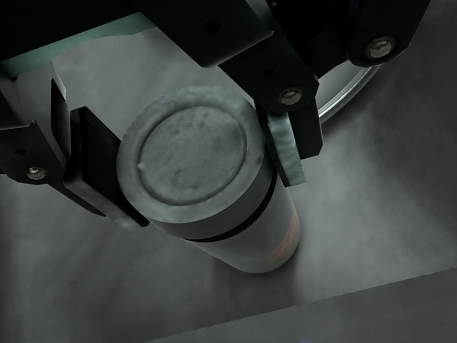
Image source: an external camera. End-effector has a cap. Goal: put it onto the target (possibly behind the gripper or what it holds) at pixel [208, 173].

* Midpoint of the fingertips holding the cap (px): (214, 181)
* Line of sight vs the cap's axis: 33 degrees
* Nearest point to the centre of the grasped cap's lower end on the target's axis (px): (203, 168)
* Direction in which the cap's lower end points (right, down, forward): [0.26, 0.45, 0.86]
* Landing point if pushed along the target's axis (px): (206, 175)
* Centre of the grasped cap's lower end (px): (202, 170)
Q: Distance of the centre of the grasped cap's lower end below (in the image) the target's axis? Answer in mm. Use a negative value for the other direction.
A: +0.6
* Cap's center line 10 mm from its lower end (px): (190, 153)
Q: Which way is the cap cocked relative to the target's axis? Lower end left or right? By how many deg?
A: 2 degrees right
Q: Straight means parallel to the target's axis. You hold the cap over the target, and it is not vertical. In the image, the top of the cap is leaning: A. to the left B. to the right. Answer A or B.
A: A
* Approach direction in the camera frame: [0.23, 0.30, 0.93]
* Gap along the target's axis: 4.6 mm
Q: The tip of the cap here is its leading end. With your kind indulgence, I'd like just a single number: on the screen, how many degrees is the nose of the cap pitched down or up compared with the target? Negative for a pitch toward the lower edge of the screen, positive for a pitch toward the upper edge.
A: -9°
